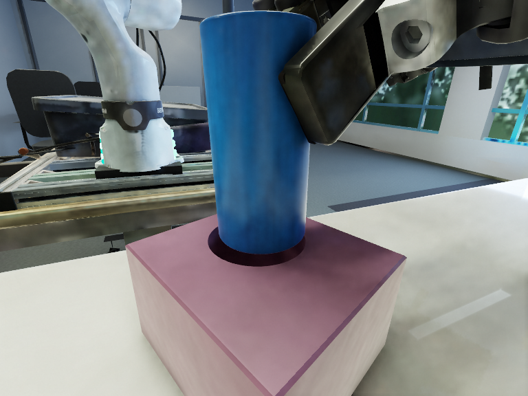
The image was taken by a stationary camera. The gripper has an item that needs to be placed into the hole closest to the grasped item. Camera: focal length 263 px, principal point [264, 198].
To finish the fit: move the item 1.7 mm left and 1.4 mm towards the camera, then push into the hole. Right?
Not yet. Swing the item's top 2.3° away from the camera, pivoting on its leading end. Then make that move, and push it straight in.
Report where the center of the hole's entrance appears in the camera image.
[257, 237]
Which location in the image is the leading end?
[261, 230]
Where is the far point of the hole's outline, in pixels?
[257, 216]
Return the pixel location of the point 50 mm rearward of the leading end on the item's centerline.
[259, 70]
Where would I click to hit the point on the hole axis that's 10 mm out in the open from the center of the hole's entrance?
[257, 211]
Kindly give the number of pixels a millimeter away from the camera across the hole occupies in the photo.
1.4
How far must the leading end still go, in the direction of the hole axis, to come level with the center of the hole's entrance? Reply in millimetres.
2.1 mm
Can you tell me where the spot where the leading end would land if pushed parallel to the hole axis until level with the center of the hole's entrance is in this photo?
[261, 235]
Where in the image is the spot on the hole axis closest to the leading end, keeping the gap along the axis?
[257, 232]
